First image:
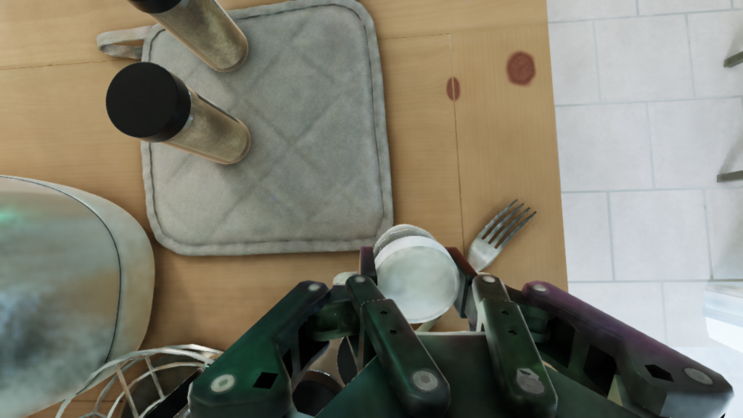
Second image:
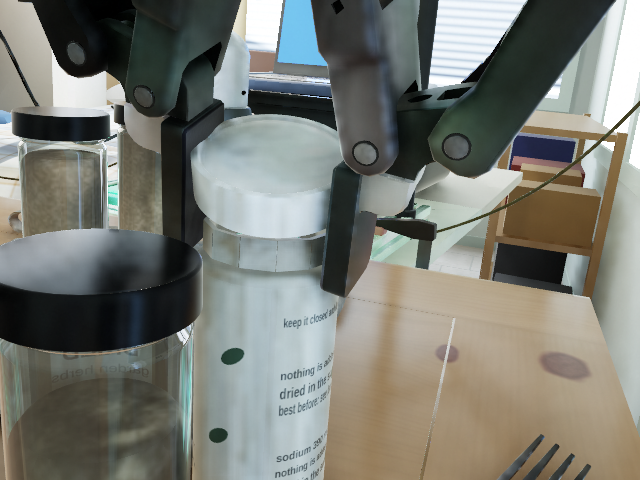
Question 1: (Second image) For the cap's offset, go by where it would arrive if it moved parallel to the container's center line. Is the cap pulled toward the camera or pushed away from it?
pulled
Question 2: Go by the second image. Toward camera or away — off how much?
4.4 mm toward the camera.
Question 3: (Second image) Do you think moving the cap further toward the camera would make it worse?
Yes
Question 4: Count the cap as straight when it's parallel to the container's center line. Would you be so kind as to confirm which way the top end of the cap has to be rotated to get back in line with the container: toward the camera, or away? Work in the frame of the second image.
Away
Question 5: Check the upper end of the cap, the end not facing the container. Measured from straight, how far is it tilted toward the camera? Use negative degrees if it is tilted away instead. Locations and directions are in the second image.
21°
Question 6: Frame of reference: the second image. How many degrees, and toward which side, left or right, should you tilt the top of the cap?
2 degrees, right
